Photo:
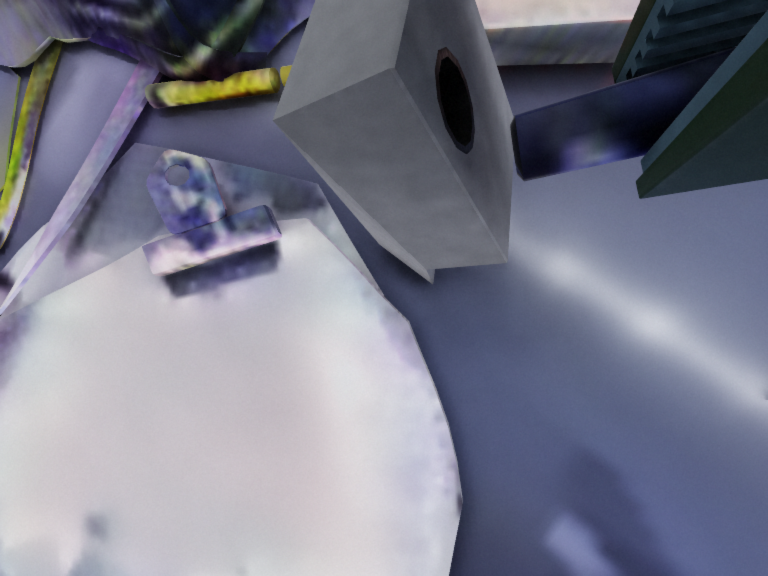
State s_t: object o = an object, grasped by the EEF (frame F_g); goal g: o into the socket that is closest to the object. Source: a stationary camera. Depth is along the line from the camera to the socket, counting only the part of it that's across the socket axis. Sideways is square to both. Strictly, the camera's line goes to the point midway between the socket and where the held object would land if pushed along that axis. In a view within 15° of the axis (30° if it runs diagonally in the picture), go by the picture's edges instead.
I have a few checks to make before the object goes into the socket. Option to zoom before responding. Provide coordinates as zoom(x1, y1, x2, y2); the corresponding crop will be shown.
zoom(368, 0, 768, 400)
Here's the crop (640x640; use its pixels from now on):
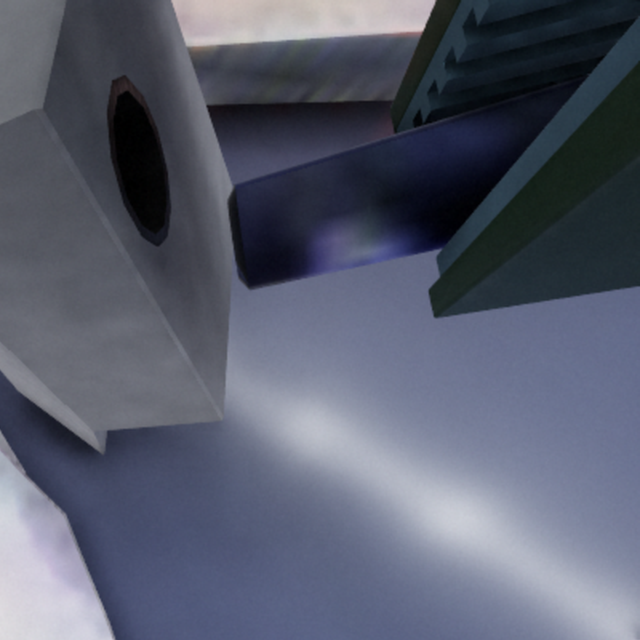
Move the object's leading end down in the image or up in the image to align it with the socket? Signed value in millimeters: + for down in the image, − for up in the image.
-11.7
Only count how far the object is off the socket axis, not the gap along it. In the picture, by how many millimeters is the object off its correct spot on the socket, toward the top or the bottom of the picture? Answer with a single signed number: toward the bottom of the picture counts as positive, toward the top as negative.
+11.7 mm
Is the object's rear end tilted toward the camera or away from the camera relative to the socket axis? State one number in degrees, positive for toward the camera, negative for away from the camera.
-10
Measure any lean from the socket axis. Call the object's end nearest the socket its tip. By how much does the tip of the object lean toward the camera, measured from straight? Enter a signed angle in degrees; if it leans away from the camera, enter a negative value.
10°
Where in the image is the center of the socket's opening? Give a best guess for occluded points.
(142, 165)
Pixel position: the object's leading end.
(233, 241)
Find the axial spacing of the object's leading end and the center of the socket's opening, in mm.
10.5 mm
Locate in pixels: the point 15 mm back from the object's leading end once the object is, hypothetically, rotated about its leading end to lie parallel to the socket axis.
(375, 206)
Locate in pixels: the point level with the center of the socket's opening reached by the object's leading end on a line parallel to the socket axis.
(151, 261)
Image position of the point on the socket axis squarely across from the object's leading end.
(224, 137)
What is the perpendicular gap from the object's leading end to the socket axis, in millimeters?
12.2 mm
